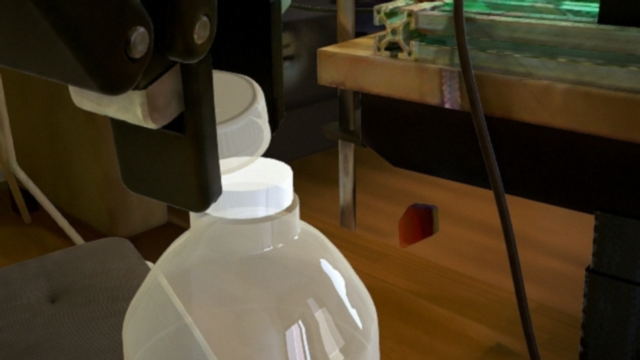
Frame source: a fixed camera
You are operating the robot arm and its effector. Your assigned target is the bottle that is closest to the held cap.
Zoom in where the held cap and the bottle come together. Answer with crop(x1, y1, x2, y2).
crop(110, 60, 350, 300)
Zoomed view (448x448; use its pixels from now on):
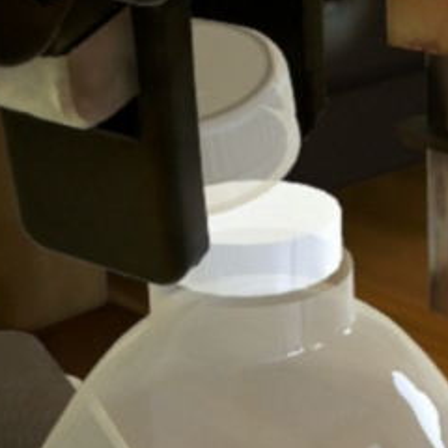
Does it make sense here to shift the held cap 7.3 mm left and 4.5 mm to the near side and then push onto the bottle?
Not yet. That move goes the wrong way. Swing the held cap's rear end 5° right and 16° to the far side, pivoting on its bottom. Shift the held cap 7.3 mm right and 4.5 mm to the near side. Then slide it straight on.
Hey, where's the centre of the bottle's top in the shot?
(250, 209)
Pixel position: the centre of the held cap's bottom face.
(186, 151)
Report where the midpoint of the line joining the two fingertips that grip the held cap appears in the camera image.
(181, 176)
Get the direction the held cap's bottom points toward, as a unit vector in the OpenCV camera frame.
[0.05, 0.79, 0.61]
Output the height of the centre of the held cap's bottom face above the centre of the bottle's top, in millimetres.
6.2
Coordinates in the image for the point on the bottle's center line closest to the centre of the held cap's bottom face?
(247, 160)
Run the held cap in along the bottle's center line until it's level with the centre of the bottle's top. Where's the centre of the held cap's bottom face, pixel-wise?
(188, 200)
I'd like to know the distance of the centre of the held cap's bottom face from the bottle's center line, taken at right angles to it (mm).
8.6
